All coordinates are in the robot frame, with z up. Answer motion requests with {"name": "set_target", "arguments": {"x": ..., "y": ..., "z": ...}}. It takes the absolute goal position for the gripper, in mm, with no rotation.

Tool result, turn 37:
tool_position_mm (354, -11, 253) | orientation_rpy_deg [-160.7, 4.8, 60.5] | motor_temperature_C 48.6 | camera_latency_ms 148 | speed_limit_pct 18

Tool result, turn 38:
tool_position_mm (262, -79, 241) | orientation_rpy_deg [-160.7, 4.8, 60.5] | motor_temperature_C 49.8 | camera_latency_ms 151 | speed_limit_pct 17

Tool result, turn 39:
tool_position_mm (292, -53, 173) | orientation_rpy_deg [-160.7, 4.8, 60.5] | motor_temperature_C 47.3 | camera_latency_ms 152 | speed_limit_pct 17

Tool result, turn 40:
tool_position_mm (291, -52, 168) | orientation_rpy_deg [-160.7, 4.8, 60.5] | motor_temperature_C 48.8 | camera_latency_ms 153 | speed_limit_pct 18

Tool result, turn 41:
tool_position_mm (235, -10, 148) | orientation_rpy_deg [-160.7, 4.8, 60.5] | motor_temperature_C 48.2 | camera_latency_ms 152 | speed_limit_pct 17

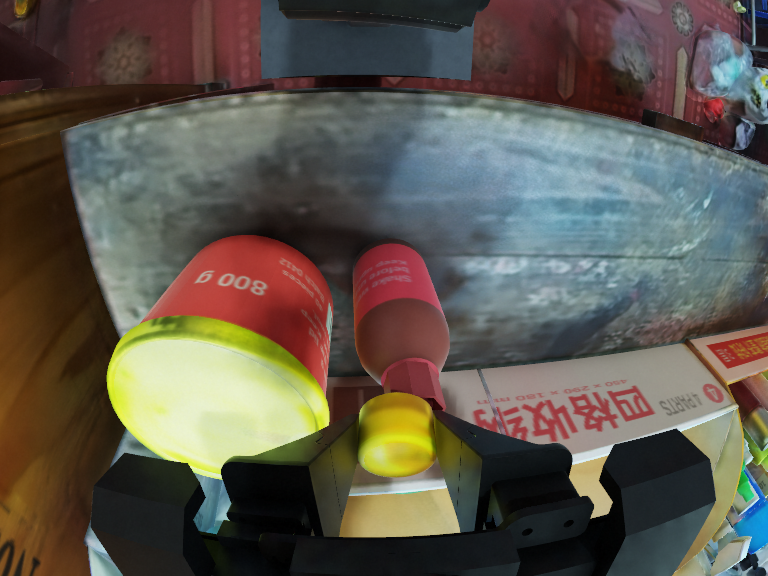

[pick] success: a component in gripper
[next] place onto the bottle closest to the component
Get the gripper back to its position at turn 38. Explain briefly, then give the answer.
Now at (235, -10, 148)
Move by (27, -69, 93)
x: 235 + 27 = 262
y: -10 - 69 = -79
z: 148 + 93 = 241
Answer: {"name": "set_target", "arguments": {"x": 262, "y": -79, "z": 241}}
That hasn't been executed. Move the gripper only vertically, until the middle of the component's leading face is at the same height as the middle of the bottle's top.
{"name": "set_target", "arguments": {"x": 235, "y": -10, "z": 146}}
